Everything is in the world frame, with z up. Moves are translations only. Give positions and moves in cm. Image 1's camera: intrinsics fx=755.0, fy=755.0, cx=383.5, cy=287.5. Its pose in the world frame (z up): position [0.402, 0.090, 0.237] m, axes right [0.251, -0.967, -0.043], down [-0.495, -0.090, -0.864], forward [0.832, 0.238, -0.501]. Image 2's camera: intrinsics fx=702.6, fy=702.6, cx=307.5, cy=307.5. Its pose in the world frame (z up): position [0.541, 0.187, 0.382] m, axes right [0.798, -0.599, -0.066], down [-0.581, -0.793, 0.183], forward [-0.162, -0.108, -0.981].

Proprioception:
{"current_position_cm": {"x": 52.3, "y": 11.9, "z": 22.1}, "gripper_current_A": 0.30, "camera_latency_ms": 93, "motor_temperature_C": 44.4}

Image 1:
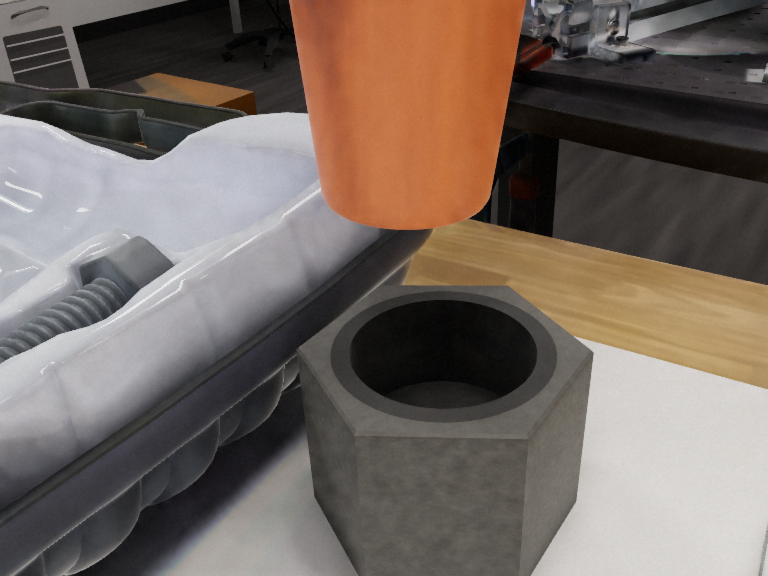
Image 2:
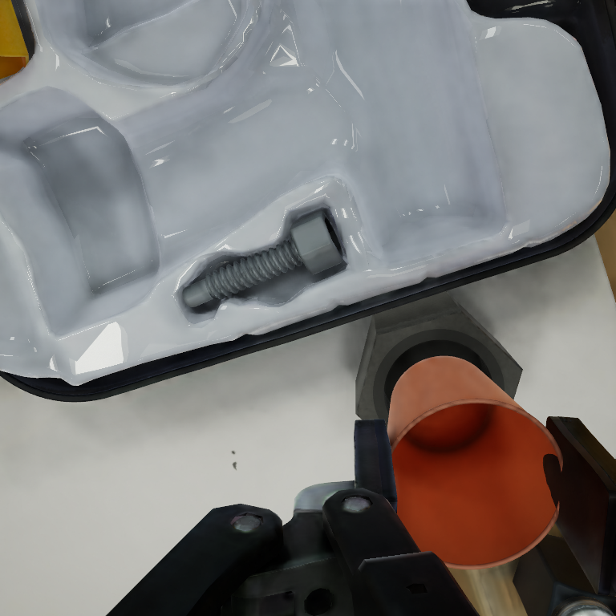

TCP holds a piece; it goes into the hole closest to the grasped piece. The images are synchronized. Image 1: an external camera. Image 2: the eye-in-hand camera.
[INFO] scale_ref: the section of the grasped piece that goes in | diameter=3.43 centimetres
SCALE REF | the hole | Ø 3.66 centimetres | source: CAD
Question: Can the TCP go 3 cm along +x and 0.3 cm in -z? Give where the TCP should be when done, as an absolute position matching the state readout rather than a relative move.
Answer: {"x": 55.3, "y": 11.9, "z": 21.8}
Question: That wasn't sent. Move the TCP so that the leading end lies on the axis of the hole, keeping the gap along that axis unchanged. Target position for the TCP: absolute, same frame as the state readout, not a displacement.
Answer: {"x": 52.2, "y": 11.2, "z": 22.1}
